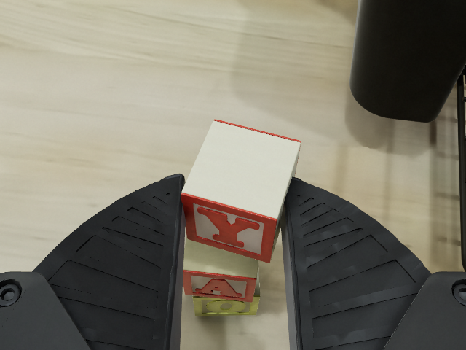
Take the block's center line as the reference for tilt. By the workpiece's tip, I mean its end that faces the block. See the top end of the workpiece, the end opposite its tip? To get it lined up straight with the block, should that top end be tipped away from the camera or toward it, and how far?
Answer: Toward the camera, 3.5 degrees.

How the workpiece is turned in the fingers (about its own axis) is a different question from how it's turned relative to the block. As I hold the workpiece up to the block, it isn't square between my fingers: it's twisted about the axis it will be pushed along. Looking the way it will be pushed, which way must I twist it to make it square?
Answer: Counterclockwise

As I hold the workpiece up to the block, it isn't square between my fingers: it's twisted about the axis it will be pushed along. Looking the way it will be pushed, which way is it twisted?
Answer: Clockwise

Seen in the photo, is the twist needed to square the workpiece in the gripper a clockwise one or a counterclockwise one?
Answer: It's a counterclockwise twist.

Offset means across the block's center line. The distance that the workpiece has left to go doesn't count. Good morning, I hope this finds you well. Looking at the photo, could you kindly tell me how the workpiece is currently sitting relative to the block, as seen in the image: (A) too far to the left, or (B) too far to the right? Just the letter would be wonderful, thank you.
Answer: B

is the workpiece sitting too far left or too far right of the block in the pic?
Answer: too far right

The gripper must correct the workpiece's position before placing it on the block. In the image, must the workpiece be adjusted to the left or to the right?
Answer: To the left

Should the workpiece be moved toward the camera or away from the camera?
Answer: away from the camera

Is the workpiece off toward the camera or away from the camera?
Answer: toward the camera

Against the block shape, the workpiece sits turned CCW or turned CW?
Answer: CW

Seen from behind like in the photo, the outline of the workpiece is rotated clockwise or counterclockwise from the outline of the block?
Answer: clockwise

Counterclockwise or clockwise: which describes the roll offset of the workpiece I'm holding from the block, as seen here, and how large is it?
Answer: Clockwise, 11.4°.
